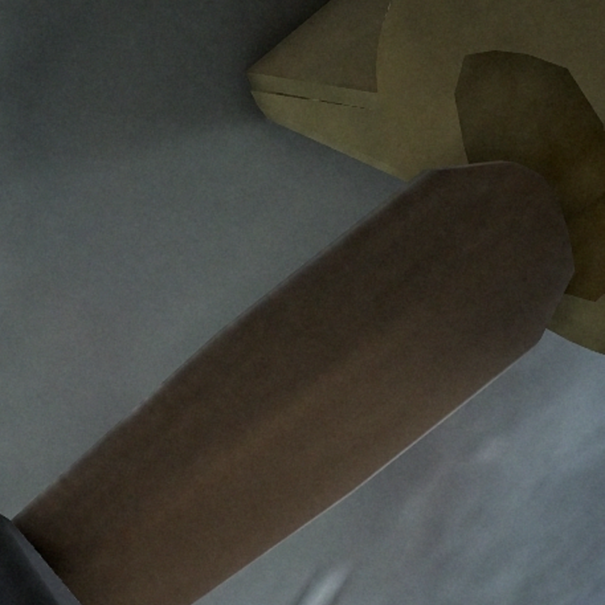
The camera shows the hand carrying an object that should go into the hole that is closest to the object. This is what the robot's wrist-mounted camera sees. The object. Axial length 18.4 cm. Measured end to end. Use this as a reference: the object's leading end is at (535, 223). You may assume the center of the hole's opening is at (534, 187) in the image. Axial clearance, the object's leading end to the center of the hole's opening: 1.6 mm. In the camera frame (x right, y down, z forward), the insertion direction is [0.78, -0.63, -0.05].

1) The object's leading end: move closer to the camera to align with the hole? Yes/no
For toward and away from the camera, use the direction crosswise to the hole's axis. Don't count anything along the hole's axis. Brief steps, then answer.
Leading end at (535, 223), hole at (534, 187)
Gap along the axis ≈ 1.6 mm
Pushed straight in, it lands at (549, 211)
Its miss has a component of 5.6 px farther from the camera
Scale that way ≈ 6.52 px/mm
Offset = 5.6 / 6.52 = 0.9 mm
=> yes

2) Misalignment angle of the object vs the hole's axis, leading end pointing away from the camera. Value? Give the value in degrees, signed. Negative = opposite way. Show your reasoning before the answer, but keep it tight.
Leading end at (535, 223)
50 mm back along its center line: (129, 542)
If it were straight, that would be at (121, 553)
The difference has a component of 11.3 px farther from the camera
At about 2.59 px/mm, that's 11.3 / 2.59 = 4.4 mm
Its back end leans asin(4.4 / 50) = 5° that way, so its leading end points closer to the camera
=> -5

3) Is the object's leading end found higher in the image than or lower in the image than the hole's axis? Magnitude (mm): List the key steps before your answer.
Leading end at (535, 223), hole at (534, 187)
Gap along the axis ≈ 1.6 mm
Pushed straight in, it lands at (549, 211)
Its miss has a component of 28.7 px down in the image
Scale that way ≈ 10.88 px/mm
Offset = 28.7 / 10.88 = 2.6 mm
=> lower, 2.6 mm

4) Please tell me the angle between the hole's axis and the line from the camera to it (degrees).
59°

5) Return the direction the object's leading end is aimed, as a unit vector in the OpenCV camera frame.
[0.77, -0.63, -0.14]

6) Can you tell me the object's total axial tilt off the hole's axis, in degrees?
5°
